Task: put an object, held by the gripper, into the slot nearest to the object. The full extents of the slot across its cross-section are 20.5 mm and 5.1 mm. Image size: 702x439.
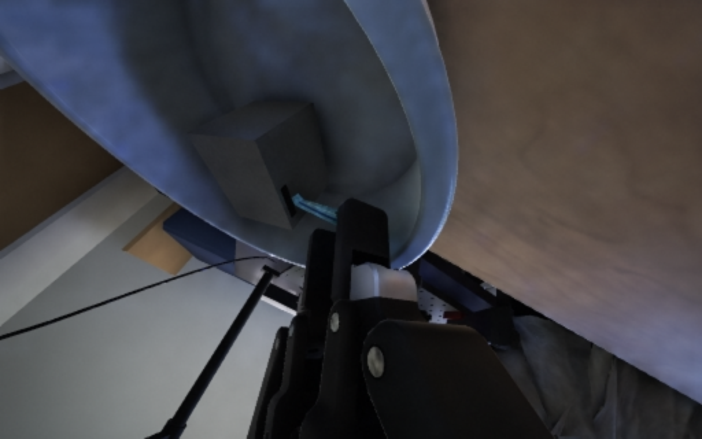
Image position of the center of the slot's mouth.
(289, 201)
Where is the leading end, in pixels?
(292, 198)
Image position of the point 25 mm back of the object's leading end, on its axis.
(332, 215)
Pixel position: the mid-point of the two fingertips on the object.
(348, 221)
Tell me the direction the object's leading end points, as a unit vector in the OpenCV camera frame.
[-0.88, -0.37, 0.30]
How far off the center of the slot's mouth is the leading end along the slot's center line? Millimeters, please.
2.8 mm
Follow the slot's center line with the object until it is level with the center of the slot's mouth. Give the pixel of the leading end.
(288, 197)
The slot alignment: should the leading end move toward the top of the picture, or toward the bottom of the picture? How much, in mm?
2.0 mm down
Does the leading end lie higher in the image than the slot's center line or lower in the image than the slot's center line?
higher
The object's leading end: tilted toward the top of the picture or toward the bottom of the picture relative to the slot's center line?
up
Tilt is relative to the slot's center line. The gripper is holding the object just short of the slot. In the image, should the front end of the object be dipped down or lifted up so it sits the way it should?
down
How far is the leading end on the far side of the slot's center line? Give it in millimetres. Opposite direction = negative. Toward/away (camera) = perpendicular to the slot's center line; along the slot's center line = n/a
-1.4
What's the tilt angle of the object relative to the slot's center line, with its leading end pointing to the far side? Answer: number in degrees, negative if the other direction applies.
-1
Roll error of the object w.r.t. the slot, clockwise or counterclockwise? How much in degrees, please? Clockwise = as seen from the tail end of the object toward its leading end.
4° clockwise
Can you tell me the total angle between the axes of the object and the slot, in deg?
10
